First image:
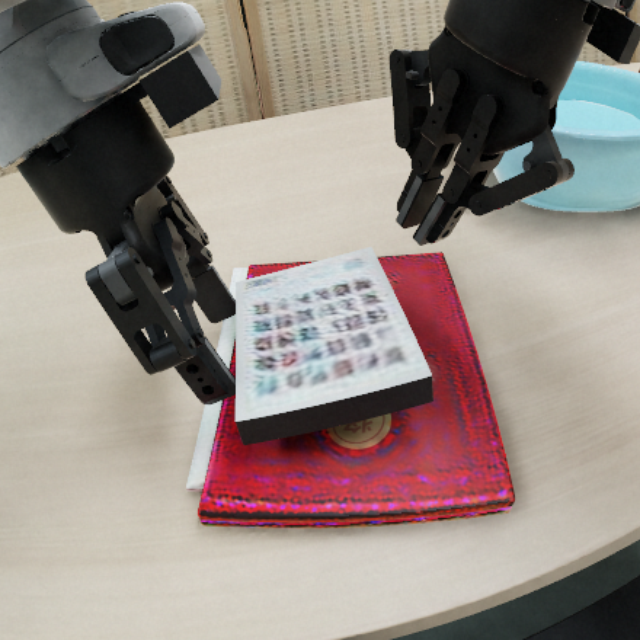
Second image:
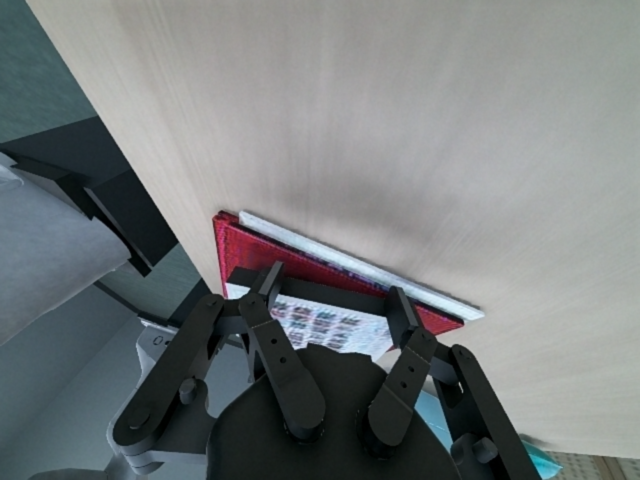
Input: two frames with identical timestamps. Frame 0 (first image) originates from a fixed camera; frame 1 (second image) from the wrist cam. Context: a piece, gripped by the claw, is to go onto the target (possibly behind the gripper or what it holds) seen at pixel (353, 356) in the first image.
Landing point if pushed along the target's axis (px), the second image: (318, 300)
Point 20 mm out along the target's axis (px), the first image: (353, 331)

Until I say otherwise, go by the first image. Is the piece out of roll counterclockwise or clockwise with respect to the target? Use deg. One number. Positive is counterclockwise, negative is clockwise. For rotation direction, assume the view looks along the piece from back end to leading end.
9

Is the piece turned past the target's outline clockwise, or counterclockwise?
counterclockwise
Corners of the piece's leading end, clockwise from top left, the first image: (242, 301), (374, 267), (439, 400), (243, 446)
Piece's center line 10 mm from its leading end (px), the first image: (320, 328)

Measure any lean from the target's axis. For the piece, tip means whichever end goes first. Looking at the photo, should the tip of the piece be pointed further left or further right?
It should be pointed further left.

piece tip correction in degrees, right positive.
-7

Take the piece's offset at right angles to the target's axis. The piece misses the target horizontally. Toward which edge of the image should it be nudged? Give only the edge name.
right

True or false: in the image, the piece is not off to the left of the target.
False
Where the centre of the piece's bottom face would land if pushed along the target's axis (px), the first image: (324, 360)
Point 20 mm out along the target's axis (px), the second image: (309, 325)
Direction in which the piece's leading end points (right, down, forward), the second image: [0.13, -0.65, 0.75]
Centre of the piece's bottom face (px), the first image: (323, 342)
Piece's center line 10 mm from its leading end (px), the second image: (312, 324)
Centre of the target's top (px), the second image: (315, 308)
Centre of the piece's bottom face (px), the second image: (313, 314)

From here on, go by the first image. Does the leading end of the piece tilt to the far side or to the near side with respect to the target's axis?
Near side

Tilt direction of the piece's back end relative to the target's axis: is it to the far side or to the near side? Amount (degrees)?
6° to the far side
